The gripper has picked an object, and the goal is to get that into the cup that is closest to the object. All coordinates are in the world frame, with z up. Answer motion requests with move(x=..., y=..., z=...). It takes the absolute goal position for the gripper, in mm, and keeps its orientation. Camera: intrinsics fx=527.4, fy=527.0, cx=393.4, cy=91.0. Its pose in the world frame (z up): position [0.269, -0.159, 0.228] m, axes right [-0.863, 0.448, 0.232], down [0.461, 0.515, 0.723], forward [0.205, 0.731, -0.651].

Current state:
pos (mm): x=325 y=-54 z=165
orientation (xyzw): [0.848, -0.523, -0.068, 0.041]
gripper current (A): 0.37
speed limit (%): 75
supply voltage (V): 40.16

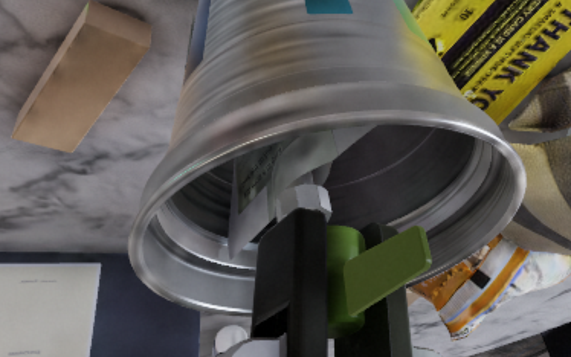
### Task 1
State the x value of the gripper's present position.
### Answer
325 mm
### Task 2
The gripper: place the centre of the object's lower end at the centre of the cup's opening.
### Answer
move(x=324, y=-47, z=163)
